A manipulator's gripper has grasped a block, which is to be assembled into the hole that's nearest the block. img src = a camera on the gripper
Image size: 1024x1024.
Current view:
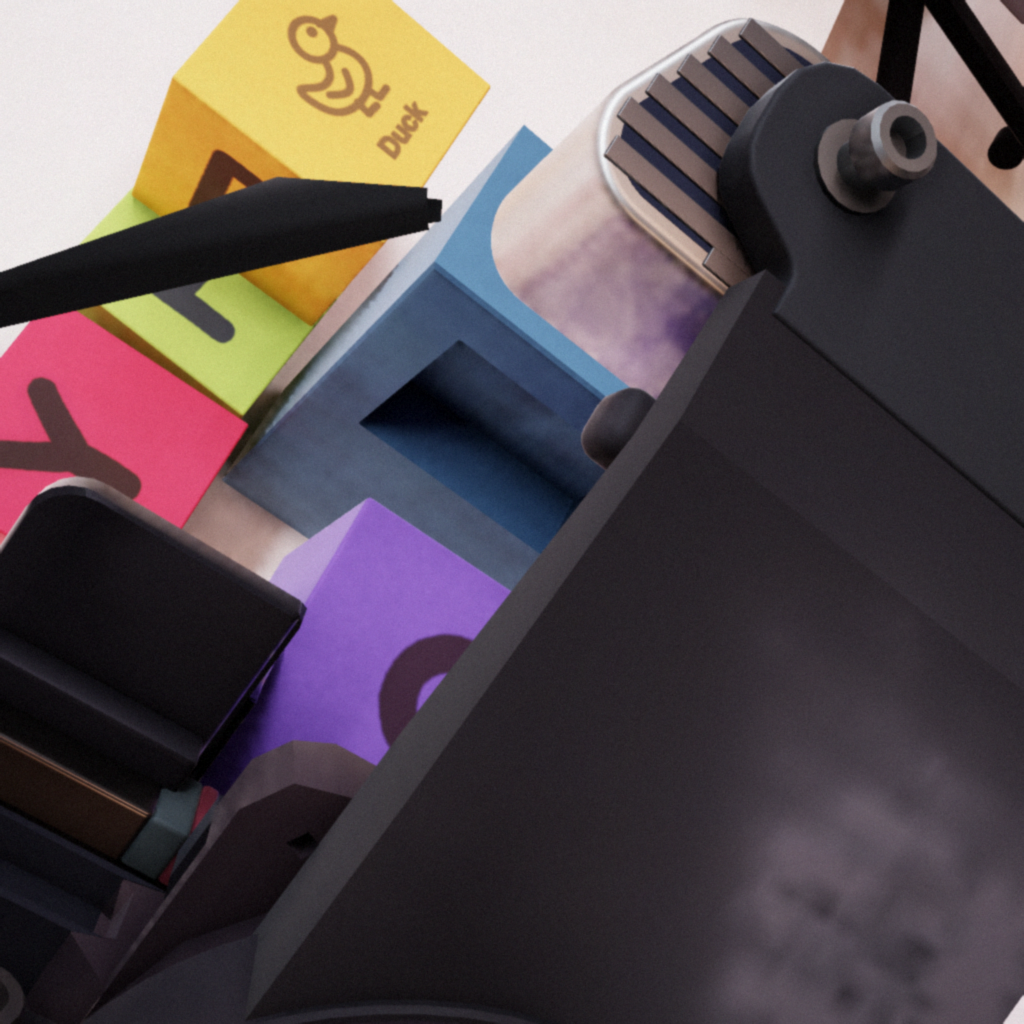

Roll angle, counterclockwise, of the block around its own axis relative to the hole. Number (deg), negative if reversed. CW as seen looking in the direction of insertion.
+1
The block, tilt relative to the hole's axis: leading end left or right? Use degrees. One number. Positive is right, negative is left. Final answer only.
-1
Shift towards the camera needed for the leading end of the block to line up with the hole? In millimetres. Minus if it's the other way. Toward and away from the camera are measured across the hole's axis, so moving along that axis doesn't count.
-7
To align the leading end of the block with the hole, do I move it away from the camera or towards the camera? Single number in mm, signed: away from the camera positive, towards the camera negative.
+7
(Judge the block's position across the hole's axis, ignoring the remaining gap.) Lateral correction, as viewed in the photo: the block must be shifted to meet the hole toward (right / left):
Left
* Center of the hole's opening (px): [507, 463]
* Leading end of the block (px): [440, 605]
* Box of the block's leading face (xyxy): [284, 495, 624, 687]
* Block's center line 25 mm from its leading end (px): [373, 731]
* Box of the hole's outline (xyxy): [358, 339, 679, 556]
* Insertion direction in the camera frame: [0.43, -0.80, 0.42]
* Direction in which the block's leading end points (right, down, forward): [0.42, -0.81, 0.41]
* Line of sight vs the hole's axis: 63 degrees
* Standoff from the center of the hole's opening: 35 mm
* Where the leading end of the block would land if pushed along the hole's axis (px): [524, 452]
